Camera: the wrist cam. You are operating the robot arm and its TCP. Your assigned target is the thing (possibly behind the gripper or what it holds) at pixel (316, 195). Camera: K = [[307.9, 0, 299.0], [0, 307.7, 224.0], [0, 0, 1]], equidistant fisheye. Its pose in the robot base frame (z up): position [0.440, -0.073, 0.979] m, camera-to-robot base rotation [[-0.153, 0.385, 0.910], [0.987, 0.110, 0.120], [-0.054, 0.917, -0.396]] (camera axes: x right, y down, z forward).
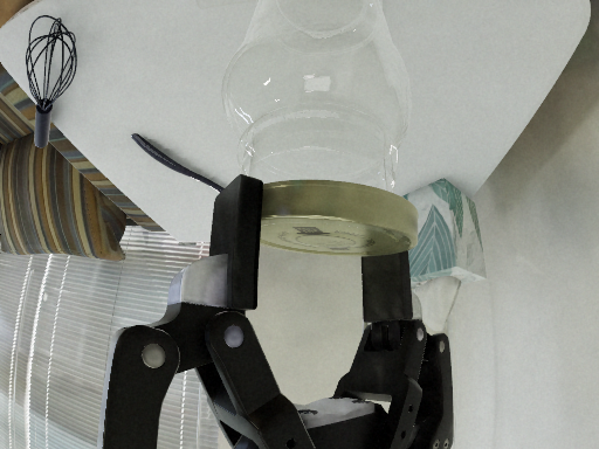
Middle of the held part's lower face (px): [326, 213]
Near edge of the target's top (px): [315, 146]
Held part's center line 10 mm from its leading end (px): [324, 240]
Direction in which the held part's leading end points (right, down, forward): [0.09, -0.97, 0.23]
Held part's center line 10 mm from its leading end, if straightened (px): [326, 239]
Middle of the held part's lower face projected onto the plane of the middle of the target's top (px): [327, 195]
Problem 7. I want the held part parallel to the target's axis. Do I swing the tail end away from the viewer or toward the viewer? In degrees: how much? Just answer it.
Toward, 10 degrees
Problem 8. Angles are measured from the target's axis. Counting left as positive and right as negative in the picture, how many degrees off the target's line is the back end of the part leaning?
3°
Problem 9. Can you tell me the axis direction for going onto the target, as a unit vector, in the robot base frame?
[0.00, 0.00, -1.00]
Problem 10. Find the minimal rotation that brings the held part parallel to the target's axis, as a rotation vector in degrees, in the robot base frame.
[-1, -10, 0]
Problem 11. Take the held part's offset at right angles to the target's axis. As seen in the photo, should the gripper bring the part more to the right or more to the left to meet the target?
It should bring it more to the left.
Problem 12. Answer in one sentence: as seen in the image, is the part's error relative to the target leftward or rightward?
Its error is rightward.
